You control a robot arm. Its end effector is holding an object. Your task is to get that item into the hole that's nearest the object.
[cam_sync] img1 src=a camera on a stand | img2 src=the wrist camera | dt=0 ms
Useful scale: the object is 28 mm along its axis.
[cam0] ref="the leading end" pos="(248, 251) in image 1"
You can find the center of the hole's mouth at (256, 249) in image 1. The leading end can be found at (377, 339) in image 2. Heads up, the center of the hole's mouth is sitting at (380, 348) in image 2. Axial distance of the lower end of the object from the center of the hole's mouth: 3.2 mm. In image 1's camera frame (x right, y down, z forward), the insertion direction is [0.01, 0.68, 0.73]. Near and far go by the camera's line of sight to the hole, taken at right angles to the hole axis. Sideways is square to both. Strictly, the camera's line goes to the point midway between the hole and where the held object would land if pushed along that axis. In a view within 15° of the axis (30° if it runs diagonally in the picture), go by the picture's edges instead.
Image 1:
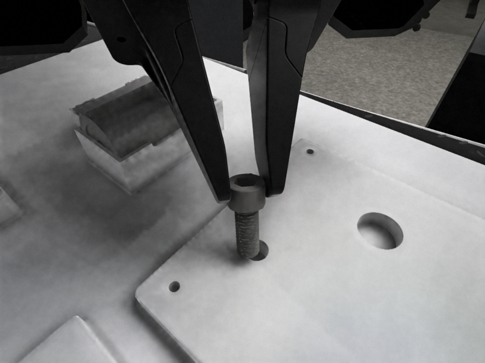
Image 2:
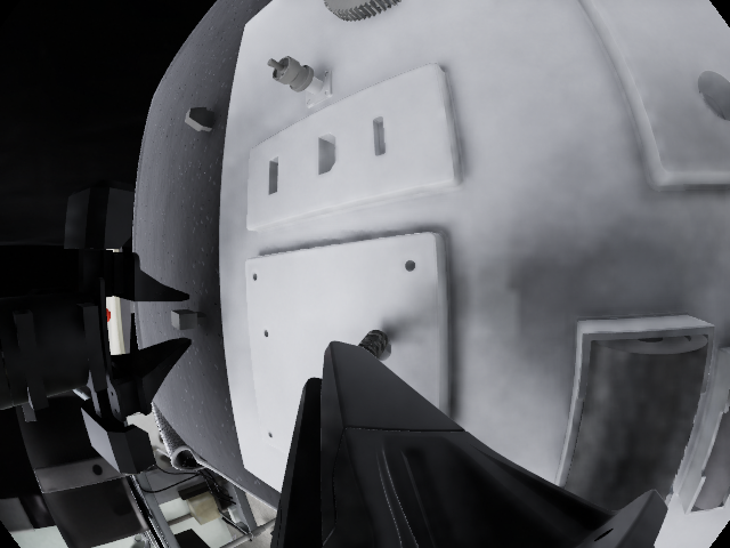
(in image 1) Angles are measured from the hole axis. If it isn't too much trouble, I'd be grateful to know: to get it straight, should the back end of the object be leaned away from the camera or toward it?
Toward
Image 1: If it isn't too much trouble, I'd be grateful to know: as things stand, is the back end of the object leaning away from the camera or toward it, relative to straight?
Away
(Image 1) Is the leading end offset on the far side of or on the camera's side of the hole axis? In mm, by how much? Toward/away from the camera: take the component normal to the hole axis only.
3 mm to the camera's side
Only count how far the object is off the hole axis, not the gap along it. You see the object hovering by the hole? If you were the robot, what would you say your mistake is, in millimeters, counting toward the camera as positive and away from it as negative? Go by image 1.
+3 mm
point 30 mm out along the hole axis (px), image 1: (259, 198)
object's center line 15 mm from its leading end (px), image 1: (246, 216)
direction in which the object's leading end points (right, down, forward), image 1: [0.04, 0.89, 0.45]
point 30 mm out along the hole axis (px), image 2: (323, 369)
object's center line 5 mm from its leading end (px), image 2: (372, 346)
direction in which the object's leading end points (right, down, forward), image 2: [0.34, -0.24, 0.91]
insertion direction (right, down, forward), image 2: [0.59, -0.01, 0.81]
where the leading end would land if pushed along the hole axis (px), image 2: (382, 338)
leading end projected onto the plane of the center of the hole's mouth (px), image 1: (248, 255)
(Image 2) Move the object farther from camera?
Yes
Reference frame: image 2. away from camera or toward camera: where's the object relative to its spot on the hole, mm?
toward camera, 2 mm
